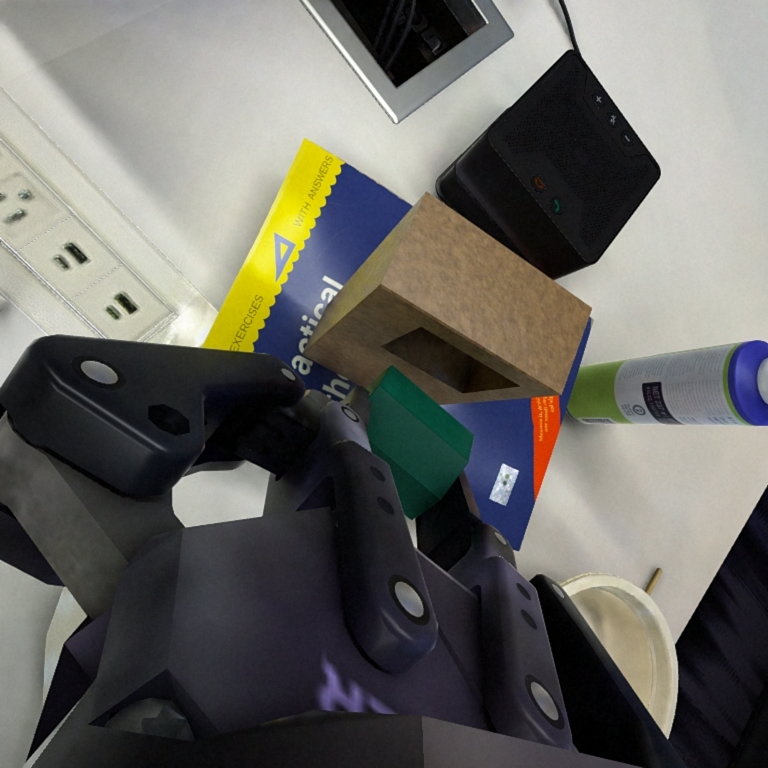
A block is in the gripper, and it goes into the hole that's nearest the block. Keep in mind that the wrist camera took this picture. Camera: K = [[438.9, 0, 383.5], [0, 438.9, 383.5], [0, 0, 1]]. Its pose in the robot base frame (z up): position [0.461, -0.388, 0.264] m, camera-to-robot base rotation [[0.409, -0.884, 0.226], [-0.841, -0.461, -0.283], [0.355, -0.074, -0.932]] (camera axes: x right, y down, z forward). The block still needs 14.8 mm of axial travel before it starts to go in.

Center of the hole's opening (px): (444, 364)
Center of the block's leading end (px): (427, 401)
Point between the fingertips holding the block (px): (393, 447)
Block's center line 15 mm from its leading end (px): (403, 432)
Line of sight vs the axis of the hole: 71.5 degrees
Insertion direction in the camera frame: [0.41, -0.88, 0.23]
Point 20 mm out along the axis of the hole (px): (424, 412)
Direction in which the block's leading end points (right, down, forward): [0.62, -0.76, 0.20]
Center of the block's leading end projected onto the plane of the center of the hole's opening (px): (442, 367)
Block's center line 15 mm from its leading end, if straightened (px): (412, 438)
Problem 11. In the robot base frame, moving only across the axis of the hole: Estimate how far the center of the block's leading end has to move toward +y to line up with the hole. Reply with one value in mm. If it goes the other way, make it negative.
1.1
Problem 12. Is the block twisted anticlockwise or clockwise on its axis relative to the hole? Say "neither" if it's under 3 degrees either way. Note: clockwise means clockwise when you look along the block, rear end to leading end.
Anticlockwise
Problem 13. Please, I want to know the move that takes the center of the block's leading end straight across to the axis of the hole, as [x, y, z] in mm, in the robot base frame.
[0.0, 1.1, 3.5]
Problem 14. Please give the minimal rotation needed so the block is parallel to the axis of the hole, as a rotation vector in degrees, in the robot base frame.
[0, 5, 13]
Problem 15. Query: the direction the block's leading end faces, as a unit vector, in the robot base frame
[0.97, -0.23, 0.09]
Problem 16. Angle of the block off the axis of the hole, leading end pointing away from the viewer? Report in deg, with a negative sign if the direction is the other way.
0.3
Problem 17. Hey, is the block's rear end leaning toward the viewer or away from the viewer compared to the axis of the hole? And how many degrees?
0.3 degrees toward
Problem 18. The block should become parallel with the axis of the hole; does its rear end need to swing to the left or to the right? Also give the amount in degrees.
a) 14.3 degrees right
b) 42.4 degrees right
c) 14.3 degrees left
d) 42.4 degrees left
a
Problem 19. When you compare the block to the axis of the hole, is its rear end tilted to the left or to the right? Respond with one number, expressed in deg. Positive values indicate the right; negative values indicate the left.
-14.3
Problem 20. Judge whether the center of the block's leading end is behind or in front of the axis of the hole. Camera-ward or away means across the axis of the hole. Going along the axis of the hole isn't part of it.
Behind
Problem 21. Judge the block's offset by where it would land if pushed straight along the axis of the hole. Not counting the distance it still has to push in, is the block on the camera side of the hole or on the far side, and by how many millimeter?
On the far side, 3.6 mm.
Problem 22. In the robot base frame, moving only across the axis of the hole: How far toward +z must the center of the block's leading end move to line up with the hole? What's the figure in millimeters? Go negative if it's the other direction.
3.5
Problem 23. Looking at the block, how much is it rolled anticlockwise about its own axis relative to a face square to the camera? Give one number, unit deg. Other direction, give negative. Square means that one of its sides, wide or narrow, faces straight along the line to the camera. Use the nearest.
-11.2
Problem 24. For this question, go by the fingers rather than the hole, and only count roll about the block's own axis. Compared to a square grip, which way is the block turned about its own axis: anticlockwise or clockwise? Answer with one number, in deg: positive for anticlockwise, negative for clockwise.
3.2
